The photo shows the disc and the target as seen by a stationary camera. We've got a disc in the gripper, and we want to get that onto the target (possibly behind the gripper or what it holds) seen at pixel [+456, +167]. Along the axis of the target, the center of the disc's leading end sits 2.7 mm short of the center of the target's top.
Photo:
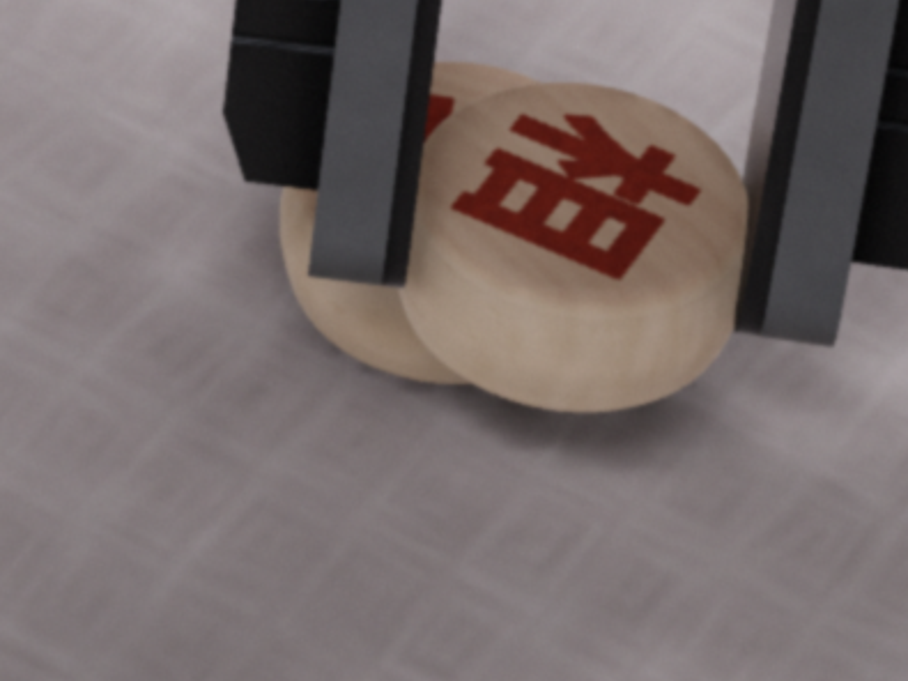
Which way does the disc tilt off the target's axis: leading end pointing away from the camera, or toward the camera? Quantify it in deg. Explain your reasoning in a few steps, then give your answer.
Leading end at (564, 302)
10 mm back along its center line: (581, 196)
If it were straight, that would be at (573, 200)
The difference has a component of 5.3 px away from the camera
At about 10.44 px/mm, that's 5.3 / 10.44 = 0.5 mm
Its top leans asin(0.5 / 10) = 3° that way, so its leading end points toward the camera
Answer: Toward, 3°

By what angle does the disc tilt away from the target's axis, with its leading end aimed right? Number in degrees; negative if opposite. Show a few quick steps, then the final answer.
Leading end at (564, 302)
10 mm back along its center line: (581, 196)
If it were straight, that would be at (573, 200)
The difference has a component of 7.5 px right
At about 14.72 px/mm, that's 7.5 / 14.72 = 0.5 mm
Its top leans asin(0.5 / 10) = 3° that way, so its leading end points left
Answer: -3

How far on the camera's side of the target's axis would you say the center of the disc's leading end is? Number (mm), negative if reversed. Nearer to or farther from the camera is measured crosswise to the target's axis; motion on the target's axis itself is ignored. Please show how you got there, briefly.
Leading end at (564, 302), target at (456, 167)
Gap along the axis ≈ 2.7 mm
Pushed straight on, it lands at (561, 329)
Its miss has a component of 152.8 px toward the camera
Scale that way ≈ 10.24 px/mm
Offset = 152.8 / 10.24 = 14.9 mm
Answer: +14.9

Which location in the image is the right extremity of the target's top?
(621, 181)

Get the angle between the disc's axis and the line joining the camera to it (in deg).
47°
